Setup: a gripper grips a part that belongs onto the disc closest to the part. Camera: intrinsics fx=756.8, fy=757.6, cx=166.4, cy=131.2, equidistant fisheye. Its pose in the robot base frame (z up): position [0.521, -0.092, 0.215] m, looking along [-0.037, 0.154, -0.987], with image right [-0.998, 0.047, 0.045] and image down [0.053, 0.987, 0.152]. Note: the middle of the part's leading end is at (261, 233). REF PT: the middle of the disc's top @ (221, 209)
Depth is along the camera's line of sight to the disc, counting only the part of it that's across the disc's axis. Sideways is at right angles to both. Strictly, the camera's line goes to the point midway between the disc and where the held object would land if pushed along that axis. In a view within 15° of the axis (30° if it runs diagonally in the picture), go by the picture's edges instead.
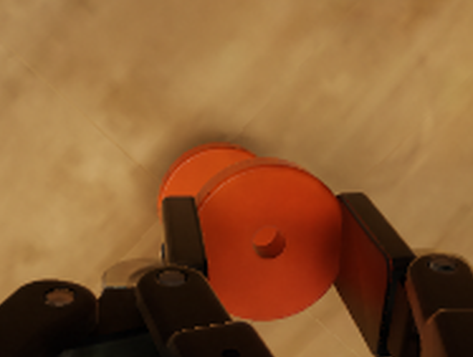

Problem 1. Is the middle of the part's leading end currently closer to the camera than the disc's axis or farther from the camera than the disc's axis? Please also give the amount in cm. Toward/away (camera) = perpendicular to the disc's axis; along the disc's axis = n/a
closer, 0.3 cm

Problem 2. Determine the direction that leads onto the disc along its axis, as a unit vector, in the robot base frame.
[0.00, 0.00, -1.00]

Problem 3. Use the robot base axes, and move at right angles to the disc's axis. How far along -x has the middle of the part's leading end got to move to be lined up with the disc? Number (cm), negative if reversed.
-0.4

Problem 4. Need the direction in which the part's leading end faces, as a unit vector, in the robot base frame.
[0.01, 0.00, -1.00]

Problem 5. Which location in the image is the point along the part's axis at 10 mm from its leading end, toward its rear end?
(269, 245)

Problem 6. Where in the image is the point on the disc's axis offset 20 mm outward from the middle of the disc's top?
(230, 229)

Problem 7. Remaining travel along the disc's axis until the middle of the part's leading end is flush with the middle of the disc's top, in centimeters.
Unclear at this size: about 3.5 to 5.8 cm. A closer look would settle it.

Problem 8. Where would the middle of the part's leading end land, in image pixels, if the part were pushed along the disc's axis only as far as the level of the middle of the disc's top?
(237, 191)
